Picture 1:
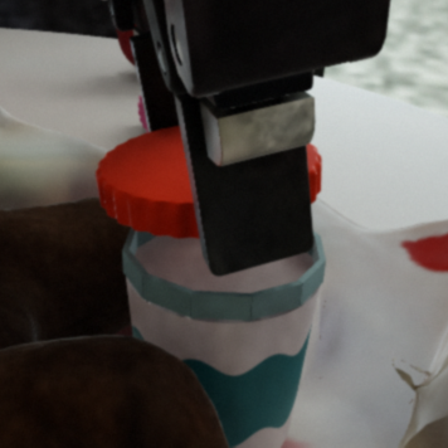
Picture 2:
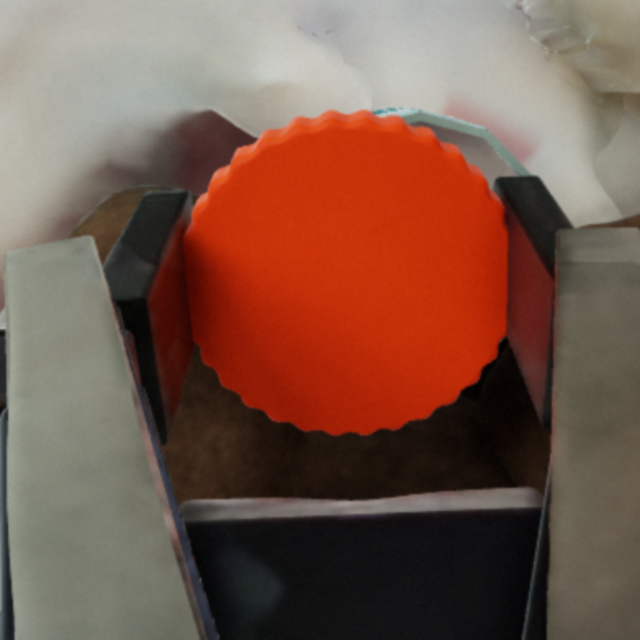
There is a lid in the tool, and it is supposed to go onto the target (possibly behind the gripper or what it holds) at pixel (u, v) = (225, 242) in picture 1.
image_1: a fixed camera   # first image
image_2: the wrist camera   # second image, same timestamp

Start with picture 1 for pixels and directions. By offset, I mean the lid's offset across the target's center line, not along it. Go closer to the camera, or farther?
Closer.

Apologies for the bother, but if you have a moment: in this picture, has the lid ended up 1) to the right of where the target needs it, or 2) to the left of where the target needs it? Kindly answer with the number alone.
2

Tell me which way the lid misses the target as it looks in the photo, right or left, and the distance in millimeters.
Left, 4 millimeters

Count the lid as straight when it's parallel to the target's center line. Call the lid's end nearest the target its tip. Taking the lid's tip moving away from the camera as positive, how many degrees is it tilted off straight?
1.5°

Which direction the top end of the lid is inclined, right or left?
It is inclined to the left.
